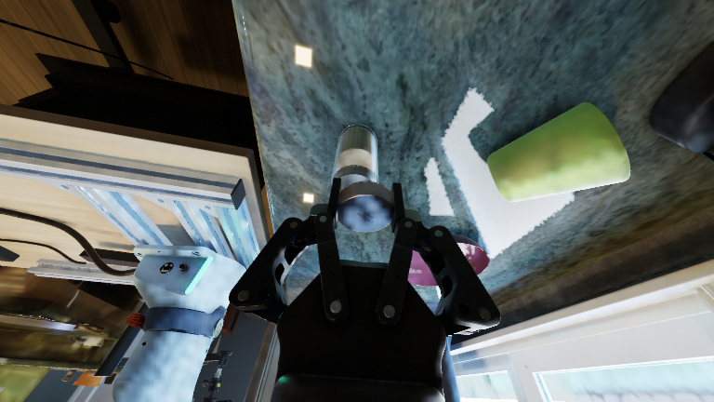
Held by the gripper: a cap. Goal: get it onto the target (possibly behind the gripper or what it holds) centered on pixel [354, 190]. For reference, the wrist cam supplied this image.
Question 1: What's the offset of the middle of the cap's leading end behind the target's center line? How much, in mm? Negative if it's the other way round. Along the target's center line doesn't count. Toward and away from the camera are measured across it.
-7
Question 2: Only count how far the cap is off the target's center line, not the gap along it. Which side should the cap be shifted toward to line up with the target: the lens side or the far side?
the far side
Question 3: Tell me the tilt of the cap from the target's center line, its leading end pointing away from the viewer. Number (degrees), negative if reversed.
+1
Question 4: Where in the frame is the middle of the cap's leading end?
(365, 201)
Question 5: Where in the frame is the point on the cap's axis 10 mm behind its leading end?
(365, 211)
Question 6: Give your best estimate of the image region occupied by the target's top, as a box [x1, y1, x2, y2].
[331, 173, 376, 205]
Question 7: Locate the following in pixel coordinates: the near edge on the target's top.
(354, 173)
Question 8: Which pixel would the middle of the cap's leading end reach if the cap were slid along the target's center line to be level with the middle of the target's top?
(365, 186)
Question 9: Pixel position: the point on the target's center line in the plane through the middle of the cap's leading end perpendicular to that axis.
(353, 206)
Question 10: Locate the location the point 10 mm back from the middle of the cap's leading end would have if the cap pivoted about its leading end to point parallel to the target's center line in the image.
(365, 211)
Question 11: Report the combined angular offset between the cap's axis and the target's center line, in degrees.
1°
